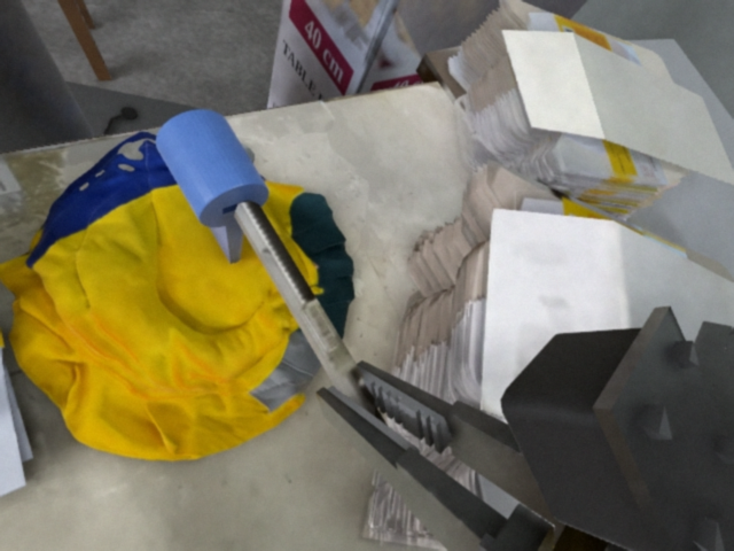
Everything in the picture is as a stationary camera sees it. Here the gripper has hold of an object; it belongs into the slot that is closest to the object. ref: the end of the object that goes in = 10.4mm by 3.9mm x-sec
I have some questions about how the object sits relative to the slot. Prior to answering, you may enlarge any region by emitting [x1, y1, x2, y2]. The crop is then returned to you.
[190, 150, 320, 280]
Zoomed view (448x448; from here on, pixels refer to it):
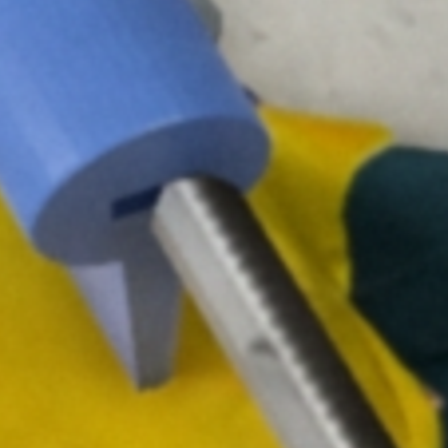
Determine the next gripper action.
Tilt the object's back end 3.0° away from the camera, pivoting on its leading end. Twist it 8.3° counterclockwise, as seen from its back end. Move the object 3.0 mm left. Then push it straight in.
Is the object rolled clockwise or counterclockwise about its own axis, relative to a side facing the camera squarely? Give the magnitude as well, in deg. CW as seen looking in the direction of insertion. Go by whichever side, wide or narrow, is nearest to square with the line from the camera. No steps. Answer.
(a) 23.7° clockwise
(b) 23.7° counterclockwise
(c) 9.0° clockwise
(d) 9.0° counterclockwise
a
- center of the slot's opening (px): (158, 195)
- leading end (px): (184, 188)
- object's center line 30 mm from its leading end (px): (311, 400)
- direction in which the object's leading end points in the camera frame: [-0.53, -0.83, 0.14]
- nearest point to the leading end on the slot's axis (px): (161, 200)
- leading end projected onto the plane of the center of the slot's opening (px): (180, 182)
